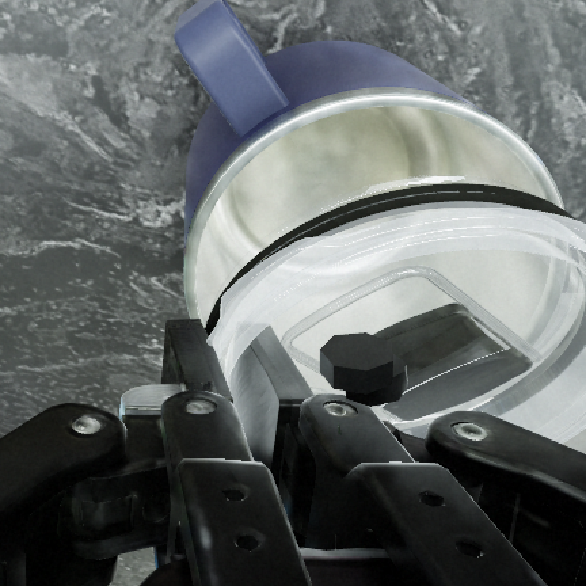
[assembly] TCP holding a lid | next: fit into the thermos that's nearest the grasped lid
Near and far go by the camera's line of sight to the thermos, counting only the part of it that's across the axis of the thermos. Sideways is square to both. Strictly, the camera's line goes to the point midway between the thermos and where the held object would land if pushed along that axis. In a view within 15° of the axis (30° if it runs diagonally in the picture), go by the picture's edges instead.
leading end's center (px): [383, 313]
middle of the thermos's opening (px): [368, 278]
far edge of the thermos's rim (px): [433, 409]
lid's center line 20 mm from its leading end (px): [411, 384]
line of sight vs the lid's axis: 50 degrees
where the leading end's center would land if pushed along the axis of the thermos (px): [367, 280]
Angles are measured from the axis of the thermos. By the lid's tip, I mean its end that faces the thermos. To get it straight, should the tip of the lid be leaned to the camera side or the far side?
Lean it 21° to the far side.
